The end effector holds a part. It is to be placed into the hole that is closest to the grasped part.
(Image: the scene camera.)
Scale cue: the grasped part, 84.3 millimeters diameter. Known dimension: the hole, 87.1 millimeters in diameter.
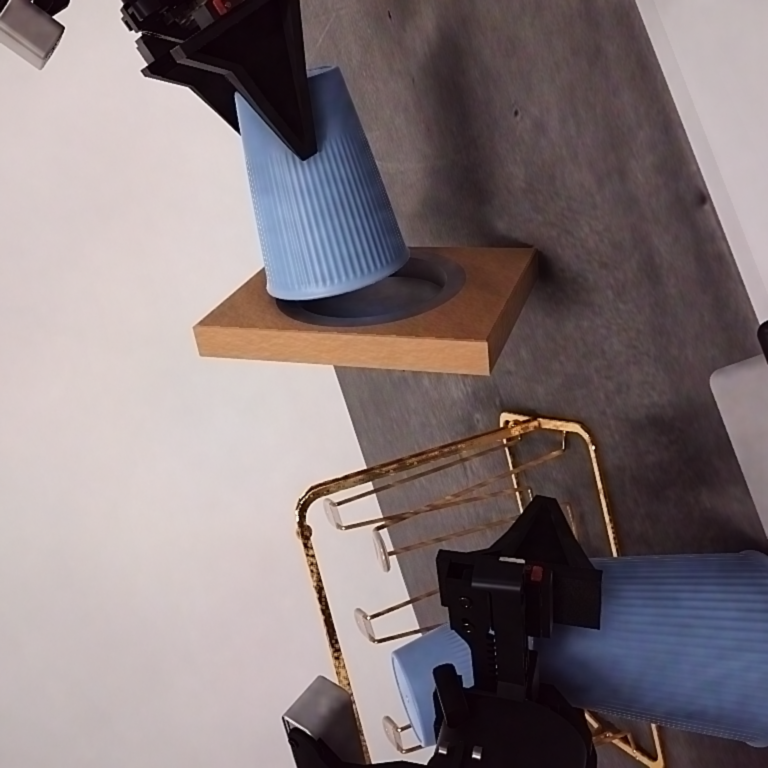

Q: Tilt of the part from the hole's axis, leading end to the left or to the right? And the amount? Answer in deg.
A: Right, 6°
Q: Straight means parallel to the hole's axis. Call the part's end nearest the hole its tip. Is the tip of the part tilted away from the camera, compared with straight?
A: No
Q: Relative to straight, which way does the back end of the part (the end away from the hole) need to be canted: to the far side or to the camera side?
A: Camera side
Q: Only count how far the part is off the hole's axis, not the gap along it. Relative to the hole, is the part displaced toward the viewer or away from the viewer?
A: Away from the viewer
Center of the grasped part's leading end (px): [338, 270]
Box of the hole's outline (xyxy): [294, 256, 446, 317]
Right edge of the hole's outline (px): [445, 273]
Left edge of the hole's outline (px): [294, 295]
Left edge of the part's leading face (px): [267, 288]
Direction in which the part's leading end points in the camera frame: [0.23, 0.87, 0.43]
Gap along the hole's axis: 8 mm
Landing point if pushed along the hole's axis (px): [340, 283]
